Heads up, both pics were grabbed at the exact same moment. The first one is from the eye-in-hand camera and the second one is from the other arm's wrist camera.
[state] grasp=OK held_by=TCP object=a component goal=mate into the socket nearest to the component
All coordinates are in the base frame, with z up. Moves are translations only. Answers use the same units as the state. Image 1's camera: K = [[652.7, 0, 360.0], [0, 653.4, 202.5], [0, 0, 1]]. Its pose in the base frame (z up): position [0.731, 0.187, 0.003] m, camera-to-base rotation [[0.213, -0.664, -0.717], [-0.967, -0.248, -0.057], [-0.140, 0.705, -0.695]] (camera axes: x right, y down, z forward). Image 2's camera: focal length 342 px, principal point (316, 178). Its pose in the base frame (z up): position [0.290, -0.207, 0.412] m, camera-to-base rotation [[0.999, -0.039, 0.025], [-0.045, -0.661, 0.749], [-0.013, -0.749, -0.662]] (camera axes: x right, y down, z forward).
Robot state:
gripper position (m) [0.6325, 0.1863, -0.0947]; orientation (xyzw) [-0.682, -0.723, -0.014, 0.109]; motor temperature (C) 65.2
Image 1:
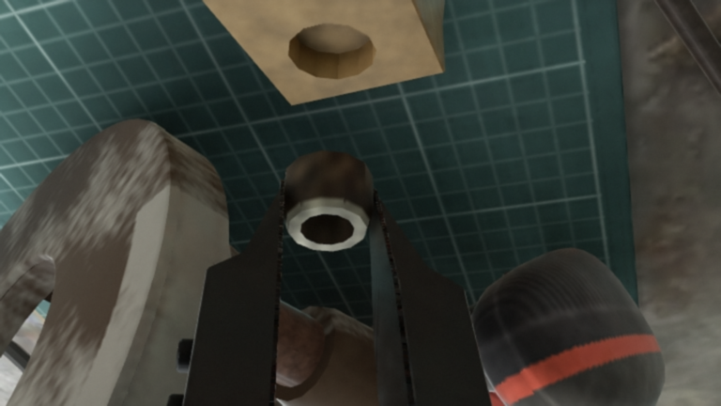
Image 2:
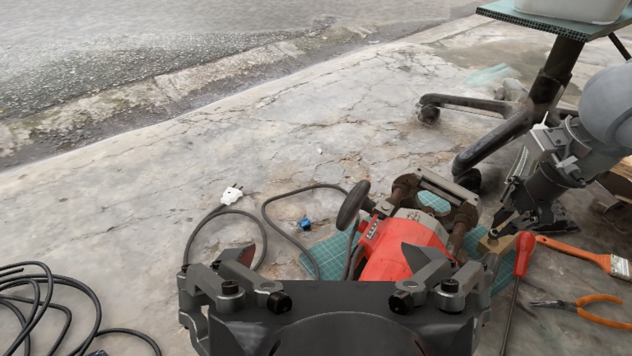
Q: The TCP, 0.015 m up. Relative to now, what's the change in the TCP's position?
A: [0.0000, 0.0000, 0.0150]
